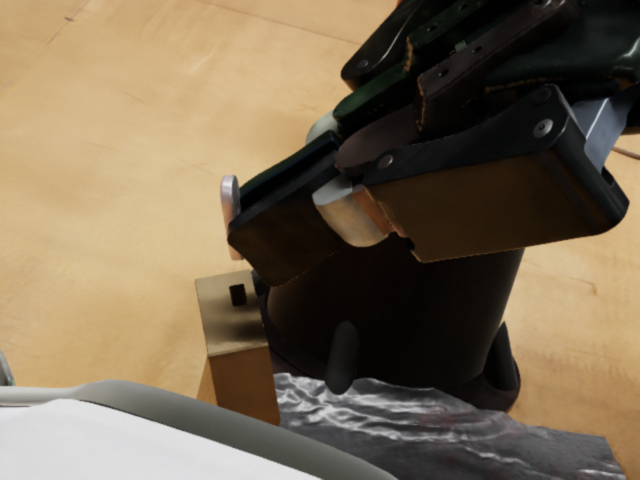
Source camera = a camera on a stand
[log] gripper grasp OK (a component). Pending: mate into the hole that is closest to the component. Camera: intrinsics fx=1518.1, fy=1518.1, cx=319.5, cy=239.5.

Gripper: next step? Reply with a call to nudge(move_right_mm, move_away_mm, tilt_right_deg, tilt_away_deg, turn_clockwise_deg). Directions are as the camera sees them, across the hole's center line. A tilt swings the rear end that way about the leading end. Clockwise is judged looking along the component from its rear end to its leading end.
nudge(-2.2, 7.0, 0, 0, -16)
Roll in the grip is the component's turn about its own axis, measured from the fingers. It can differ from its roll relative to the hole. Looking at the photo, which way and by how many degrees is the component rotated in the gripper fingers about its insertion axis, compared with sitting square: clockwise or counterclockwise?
clockwise, 10°
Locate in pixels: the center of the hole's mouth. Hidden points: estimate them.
(238, 295)
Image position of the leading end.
(240, 256)
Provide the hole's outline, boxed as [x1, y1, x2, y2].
[228, 283, 248, 306]
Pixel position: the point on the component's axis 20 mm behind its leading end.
(229, 192)
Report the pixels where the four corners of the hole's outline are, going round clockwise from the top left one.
(228, 286), (243, 283), (248, 304), (233, 306)
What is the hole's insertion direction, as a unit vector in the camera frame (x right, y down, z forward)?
[0.12, 0.85, 0.51]
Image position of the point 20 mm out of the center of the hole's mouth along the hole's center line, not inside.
(227, 233)
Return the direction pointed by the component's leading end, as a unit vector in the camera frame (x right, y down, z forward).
[0.11, 0.85, 0.51]
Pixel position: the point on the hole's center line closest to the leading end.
(229, 244)
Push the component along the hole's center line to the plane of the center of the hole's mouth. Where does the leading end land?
(248, 307)
